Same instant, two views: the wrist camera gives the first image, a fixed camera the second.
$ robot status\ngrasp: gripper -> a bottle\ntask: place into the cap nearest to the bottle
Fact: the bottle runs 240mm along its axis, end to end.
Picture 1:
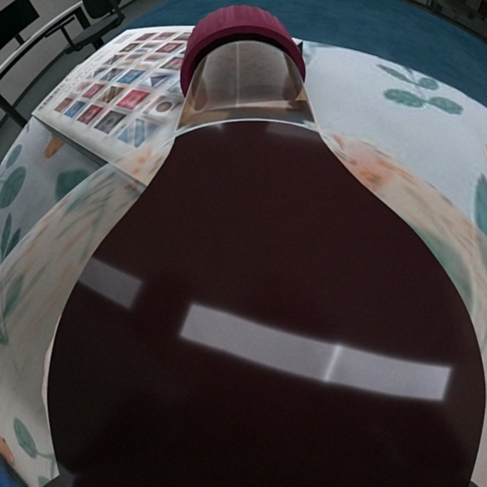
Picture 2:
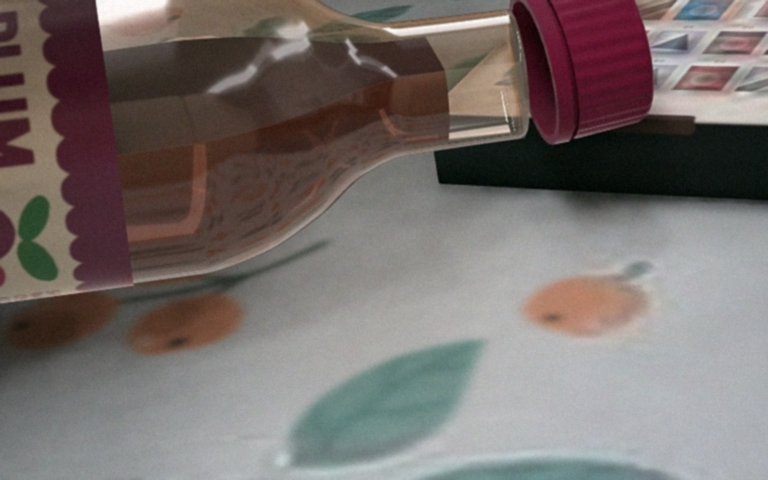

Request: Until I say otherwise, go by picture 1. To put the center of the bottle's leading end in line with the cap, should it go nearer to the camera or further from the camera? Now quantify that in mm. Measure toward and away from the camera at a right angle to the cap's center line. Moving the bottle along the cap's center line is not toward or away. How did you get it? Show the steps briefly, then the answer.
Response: Picture 1: leading end at [246, 89], cap at [243, 80]
Picture 2: leading end at [515, 73], cap at [534, 68]
Let g be the gap along the axis, d the offset away from picture 1's camera, and s the offset to the right in picture 1
s ≈ 0.3 mm
In picture 1 it looks 2.1 mm out along the axis: 0.56 g + 0.83 d = 2.1
In picture 2 it looks 3.7 mm out along the axis: 0.97 g + 0.08 d - 0.22 s = 3.7
Solving: g = 3.9 mm, d = -0.1 mm
Answer: Further, 0.1 mm
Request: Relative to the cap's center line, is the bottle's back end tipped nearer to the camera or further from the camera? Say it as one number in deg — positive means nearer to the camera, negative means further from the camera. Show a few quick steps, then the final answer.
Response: If it were straight, the bottle would be seen about 36° from end-on
It's seen about 30° from end-on
Its back end leans 36 - 30 = 6° nearer to the camera, so its leading end points further from the camera
Answer: 6
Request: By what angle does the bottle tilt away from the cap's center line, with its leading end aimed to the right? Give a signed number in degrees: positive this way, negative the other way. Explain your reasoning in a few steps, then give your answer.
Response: Leading end at [246, 89]
50 mm back along its center line: [255, 330]
If it were straight, that would be at [282, 327]
The difference has a component of 25.2 px to the left
At about 7.59 px/mm, that's 25.2 / 7.59 = 3.3 mm
Its back end leans asin(3.3 / 50) = 4° that way, so its leading end points to the right
Answer: 4
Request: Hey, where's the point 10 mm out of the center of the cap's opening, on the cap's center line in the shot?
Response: [248, 104]
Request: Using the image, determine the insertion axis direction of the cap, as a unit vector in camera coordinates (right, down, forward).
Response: [-0.10, -0.95, 0.30]
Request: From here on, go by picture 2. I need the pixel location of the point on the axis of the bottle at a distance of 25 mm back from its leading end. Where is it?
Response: [389, 89]
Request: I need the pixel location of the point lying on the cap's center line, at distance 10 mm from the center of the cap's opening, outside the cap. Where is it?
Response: [485, 80]
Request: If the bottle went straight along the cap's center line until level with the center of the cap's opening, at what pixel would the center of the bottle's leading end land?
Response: [534, 68]
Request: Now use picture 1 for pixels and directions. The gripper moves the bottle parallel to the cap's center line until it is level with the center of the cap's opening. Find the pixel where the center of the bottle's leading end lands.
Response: [245, 80]
